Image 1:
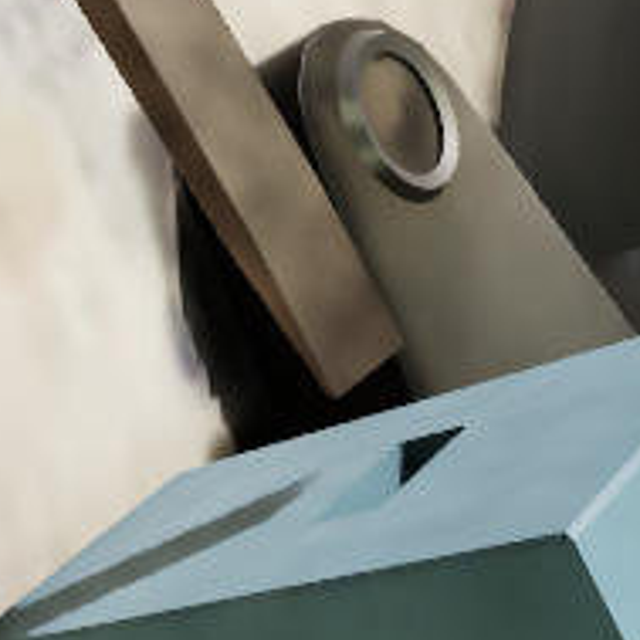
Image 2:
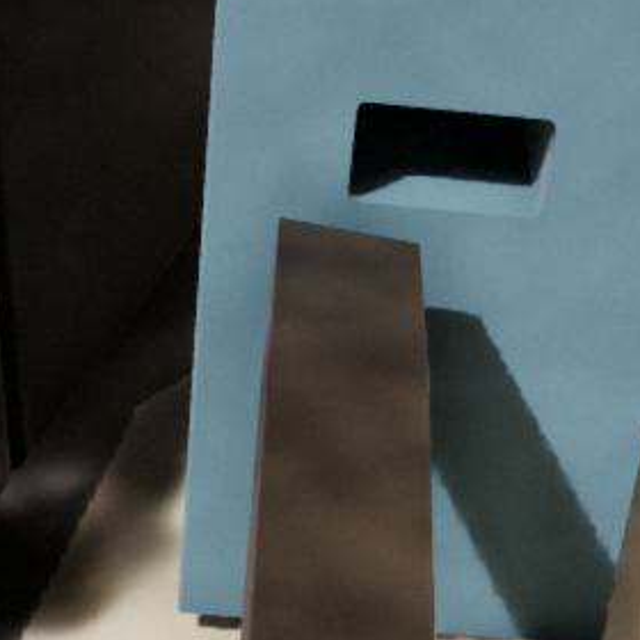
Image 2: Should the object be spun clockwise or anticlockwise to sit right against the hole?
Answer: anticlockwise
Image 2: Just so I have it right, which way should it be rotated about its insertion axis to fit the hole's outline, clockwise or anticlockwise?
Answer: Anticlockwise
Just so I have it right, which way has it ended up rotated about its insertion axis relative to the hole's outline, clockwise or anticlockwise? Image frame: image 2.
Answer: Clockwise
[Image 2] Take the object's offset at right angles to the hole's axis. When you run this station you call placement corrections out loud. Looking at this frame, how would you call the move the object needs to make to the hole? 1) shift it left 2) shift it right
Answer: 2
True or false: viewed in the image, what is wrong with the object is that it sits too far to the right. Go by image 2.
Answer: False
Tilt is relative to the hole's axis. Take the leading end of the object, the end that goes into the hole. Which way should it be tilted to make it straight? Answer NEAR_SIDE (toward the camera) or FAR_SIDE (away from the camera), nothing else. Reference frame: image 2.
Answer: FAR_SIDE
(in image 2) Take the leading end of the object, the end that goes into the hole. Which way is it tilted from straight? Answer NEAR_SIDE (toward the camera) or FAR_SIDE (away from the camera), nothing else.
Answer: NEAR_SIDE
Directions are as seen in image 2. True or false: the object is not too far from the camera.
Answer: False
